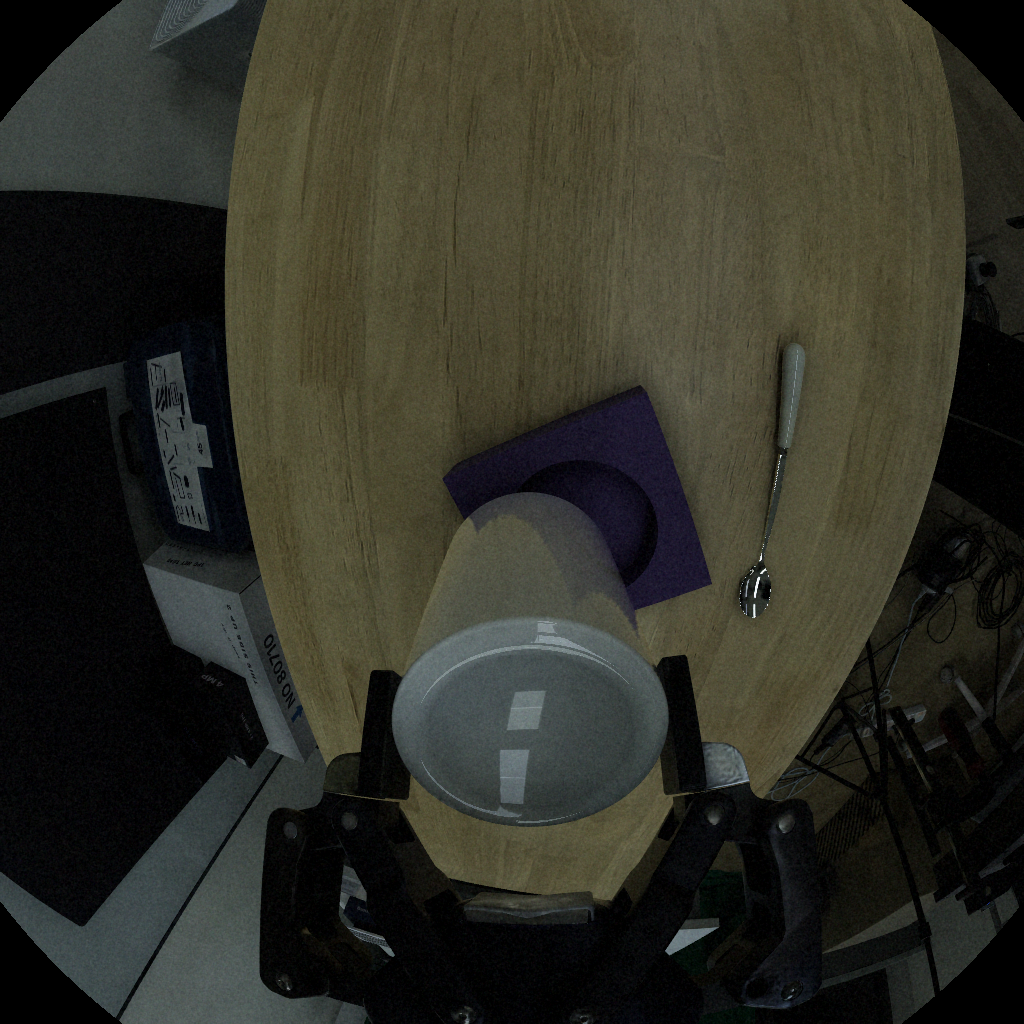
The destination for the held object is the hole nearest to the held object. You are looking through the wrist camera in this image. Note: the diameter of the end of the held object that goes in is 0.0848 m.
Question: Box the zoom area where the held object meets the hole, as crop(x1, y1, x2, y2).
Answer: crop(110, 320, 740, 950)
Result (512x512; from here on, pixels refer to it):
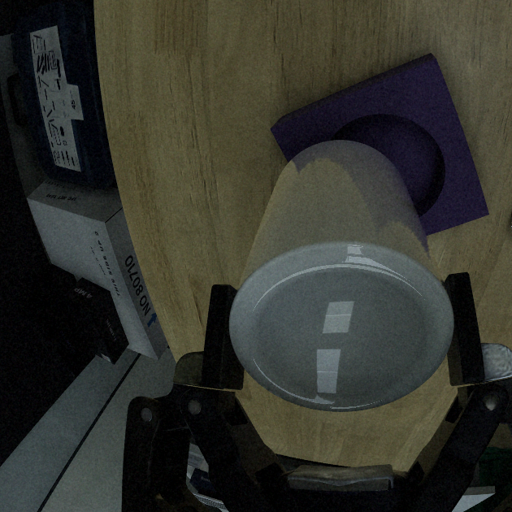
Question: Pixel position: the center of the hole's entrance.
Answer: (382, 175)
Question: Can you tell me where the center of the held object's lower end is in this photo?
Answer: (340, 207)
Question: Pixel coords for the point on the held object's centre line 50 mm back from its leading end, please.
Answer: (340, 240)
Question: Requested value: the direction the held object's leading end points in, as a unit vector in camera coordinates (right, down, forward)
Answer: [0.03, -0.19, 0.98]
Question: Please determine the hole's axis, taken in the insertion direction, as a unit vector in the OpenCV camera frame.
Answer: [0.17, -0.39, 0.90]
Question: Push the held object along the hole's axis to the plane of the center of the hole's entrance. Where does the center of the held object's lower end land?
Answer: (346, 183)
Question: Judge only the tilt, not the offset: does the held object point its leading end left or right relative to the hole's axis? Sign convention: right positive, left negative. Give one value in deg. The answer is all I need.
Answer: -6
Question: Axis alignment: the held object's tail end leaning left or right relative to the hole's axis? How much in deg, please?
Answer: right, 6°
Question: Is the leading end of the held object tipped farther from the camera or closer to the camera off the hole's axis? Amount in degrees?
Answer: farther, 14°
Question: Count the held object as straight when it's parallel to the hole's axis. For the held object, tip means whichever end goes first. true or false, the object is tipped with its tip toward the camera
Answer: false
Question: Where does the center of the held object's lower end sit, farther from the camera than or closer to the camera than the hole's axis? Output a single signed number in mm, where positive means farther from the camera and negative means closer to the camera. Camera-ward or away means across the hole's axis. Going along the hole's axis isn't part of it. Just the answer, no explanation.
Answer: 11.3
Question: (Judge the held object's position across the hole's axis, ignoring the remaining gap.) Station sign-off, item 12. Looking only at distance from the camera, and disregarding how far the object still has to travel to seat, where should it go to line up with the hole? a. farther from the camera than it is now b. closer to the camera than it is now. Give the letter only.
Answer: b
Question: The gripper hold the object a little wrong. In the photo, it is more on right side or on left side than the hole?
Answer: Left side
